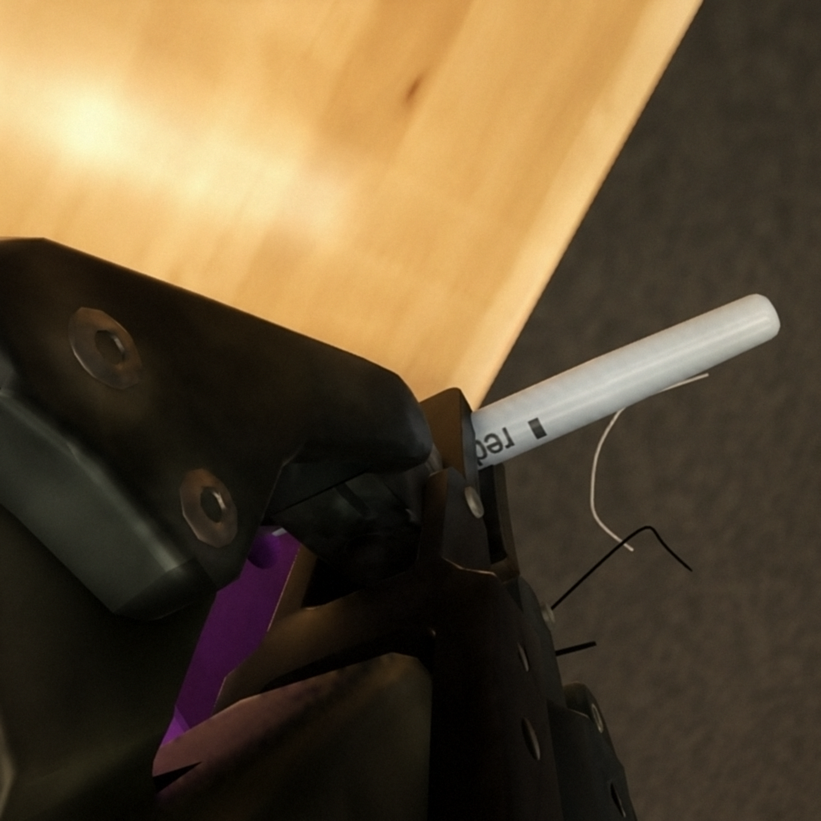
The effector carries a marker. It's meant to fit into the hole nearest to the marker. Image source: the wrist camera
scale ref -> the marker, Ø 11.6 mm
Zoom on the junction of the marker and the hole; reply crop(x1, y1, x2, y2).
crop(210, 450, 340, 580)
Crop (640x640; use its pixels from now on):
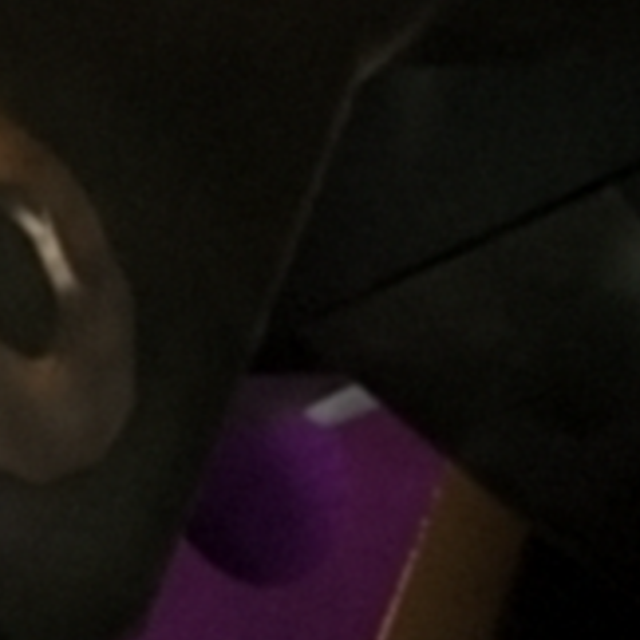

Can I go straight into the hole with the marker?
No. Tilt the marker's rear end 3° towards the camera, pivoting on its leading end. Shift the marker 3 mm towards the camera. Then guide it straight in.

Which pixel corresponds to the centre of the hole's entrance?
(241, 438)

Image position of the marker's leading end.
(305, 405)

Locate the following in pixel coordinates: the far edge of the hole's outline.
(325, 399)

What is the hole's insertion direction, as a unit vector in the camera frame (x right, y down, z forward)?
[-0.84, 0.42, 0.35]

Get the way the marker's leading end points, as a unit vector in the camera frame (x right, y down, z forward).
[-0.86, 0.41, 0.31]

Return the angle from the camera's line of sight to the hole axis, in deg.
53

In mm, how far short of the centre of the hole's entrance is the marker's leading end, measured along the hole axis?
2 mm

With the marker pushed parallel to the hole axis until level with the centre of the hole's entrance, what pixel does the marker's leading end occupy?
(275, 419)

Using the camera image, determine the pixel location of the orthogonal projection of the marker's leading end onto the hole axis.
(272, 424)
